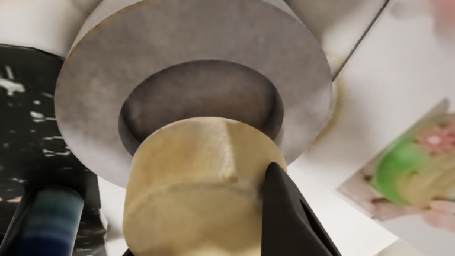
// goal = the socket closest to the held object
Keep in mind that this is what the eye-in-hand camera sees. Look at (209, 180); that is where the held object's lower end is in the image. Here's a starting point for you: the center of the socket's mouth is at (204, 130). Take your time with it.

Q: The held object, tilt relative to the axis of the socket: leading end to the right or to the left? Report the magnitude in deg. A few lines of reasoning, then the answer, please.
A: Leading end at (209, 180)
20 mm back along its center line: (207, 220)
If it were straight, that would be at (215, 225)
The difference has a component of 7.7 px to the left
At about 2.73 px/mm, that's 7.7 / 2.73 = 2.8 mm
Its back end leans asin(2.8 / 20) = 8° that way, so its leading end points to the right
=> 8° right

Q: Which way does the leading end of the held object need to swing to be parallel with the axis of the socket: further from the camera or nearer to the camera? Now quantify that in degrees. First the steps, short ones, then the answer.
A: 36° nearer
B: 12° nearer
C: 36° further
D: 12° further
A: Leading end at (209, 180)
20 mm back along its center line: (207, 220)
If it were straight, that would be at (215, 225)
The difference has a component of 5.2 px nearer to the camera
At about 1.22 px/mm, that's 5.2 / 1.22 = 4.3 mm
Its back end leans asin(4.3 / 20) = 12° that way, so its leading end points further from the camera
=> B

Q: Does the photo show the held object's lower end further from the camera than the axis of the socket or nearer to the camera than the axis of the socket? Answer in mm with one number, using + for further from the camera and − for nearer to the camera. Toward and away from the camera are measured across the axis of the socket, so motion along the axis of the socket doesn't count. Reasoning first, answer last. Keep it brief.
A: Leading end at (209, 180), socket at (204, 130)
Gap along the axis ≈ 14.0 mm
Pushed straight in, it lands at (206, 155)
Its miss has a component of 24.7 px further from the camera
Scale that way ≈ 1.51 px/mm
Offset = 24.7 / 1.51 = 16.4 mm
=> 16.4
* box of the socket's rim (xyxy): [118, 59, 283, 177]
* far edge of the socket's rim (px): (211, 176)
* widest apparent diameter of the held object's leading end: 156 px
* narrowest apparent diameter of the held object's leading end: 112 px
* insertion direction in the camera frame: [-0.16, -0.70, 0.69]
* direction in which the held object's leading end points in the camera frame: [-0.01, -0.55, 0.83]
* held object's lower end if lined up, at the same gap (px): (208, 156)
